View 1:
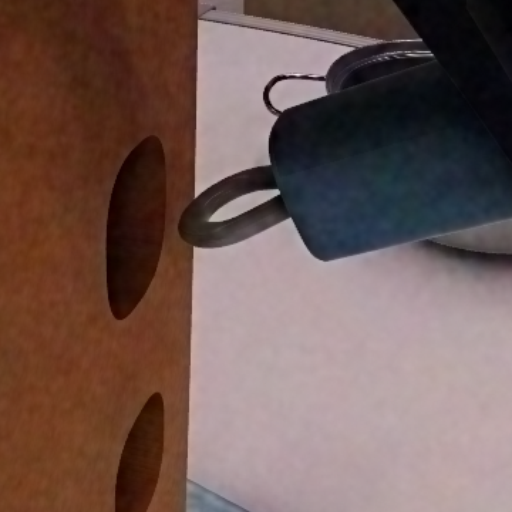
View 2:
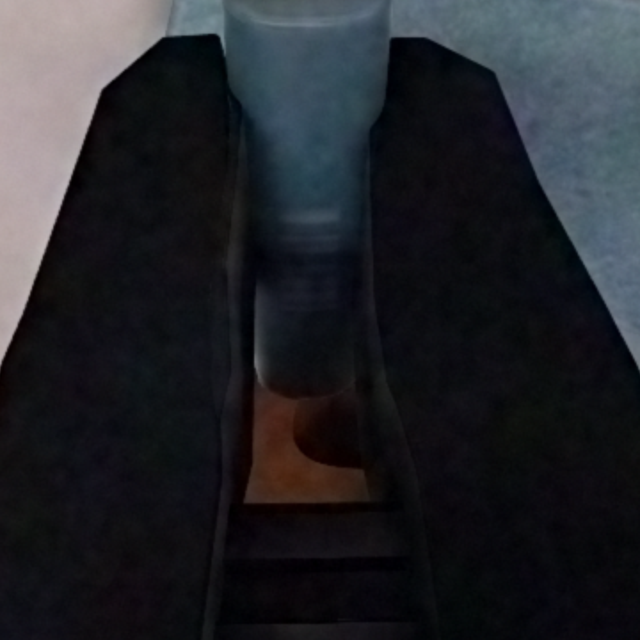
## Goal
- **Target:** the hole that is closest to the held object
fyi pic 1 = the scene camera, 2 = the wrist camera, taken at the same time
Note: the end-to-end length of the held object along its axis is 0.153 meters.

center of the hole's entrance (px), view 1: (138, 227)
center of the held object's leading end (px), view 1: (182, 220)
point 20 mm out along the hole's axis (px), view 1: (355, 263)
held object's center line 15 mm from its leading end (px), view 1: (323, 181)
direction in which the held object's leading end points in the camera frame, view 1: [-0.83, 0.17, 0.52]
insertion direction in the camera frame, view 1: [-0.94, -0.19, 0.28]
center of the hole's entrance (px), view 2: (353, 423)
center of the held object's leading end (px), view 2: (307, 395)
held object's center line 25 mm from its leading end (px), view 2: (306, 288)
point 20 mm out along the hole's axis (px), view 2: (357, 286)
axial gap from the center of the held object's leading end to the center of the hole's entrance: 2.2 mm
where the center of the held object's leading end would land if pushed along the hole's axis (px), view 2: (307, 410)
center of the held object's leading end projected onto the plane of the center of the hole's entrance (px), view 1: (160, 217)

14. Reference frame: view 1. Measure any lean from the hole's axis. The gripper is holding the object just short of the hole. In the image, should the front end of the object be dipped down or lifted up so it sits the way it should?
up

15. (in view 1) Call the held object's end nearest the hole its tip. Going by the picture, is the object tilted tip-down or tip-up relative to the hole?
tip-down

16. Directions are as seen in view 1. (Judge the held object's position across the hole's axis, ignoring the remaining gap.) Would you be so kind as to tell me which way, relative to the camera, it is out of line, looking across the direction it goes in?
Away from the camera

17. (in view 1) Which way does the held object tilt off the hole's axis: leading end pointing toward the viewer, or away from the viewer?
away

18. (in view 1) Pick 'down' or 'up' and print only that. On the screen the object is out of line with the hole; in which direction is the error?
up

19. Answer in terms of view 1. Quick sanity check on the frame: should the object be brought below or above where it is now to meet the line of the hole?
Below
